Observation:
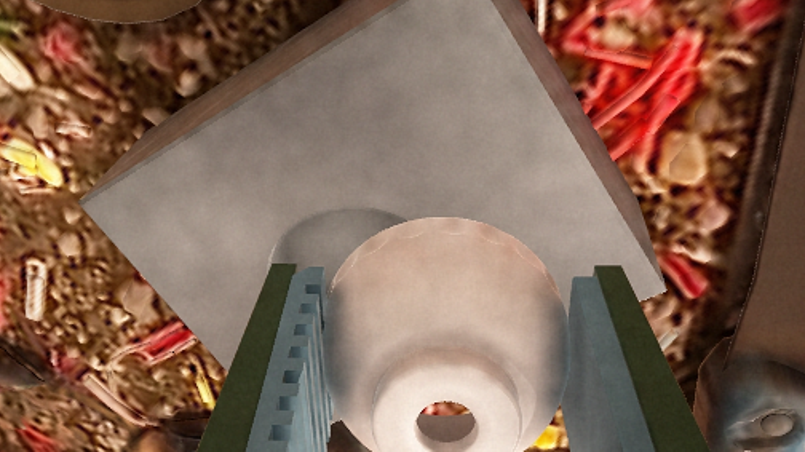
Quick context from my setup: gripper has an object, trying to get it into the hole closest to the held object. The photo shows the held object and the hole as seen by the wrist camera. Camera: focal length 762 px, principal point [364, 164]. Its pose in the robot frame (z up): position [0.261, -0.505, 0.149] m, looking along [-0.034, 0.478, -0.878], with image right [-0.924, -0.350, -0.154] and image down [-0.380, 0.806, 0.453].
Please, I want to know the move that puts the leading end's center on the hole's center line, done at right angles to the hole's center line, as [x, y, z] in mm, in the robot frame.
[9.7, 20.7, 0.0]
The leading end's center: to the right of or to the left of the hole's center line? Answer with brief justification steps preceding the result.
Leading end at [442, 325], hole at [361, 290]
Gap along the axis ≈ 27.5 mm
Pushed straight in, it lands at [452, 226]
Its miss has a component of 77.6 px to the right
Scale that way ≈ 5.46 px/mm
Offset = 77.6 / 5.46 = 14.2 mm
=> Right
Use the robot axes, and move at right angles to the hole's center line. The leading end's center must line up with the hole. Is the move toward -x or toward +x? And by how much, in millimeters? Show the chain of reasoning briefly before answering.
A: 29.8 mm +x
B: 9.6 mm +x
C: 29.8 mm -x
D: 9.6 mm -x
Move to the right ≈ -14.2 mm, along [-0.97, -0.23, 0.00]
Move away from the viewer ≈ 18.0 mm, along [-0.23, 0.97, 0.00]
x: -14.2 × -0.97 + 18.0 × -0.23 = 9.6 mm
=> B
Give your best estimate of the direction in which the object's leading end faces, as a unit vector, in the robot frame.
[0.02, 0.15, -0.99]
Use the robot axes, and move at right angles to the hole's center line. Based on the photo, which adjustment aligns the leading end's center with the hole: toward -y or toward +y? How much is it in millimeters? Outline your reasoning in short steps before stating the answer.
Move to the right ≈ -14.2 mm, along [-0.97, -0.23, 0.00]
Move away from the viewer ≈ 18.0 mm, along [-0.23, 0.97, 0.00]
y: -14.2 × -0.23 + 18.0 × 0.97 = 20.7 mm
=> +y, 20.7 mm
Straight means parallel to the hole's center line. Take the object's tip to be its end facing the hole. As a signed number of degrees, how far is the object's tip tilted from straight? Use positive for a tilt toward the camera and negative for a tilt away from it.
-8°
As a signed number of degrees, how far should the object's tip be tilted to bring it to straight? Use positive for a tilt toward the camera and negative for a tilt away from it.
+8°
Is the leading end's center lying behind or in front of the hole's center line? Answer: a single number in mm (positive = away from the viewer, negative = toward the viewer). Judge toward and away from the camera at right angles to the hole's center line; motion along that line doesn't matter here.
-18.0
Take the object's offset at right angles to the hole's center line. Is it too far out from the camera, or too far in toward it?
Too far in toward the camera, 18.0 mm.
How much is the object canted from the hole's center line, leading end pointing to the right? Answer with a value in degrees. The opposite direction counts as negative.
-3
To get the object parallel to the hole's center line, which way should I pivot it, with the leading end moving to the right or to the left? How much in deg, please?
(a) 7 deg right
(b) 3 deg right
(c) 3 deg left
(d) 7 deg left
b
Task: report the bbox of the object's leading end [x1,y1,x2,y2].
[323, 216, 563, 423]
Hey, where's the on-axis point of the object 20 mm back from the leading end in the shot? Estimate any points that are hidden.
[445, 413]
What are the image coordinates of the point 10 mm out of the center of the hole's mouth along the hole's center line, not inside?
[352, 324]
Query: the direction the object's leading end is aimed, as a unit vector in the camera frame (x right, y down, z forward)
[0.08, -0.34, 0.94]
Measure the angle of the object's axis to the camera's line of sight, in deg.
32 deg
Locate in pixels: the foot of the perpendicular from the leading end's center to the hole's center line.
[333, 394]
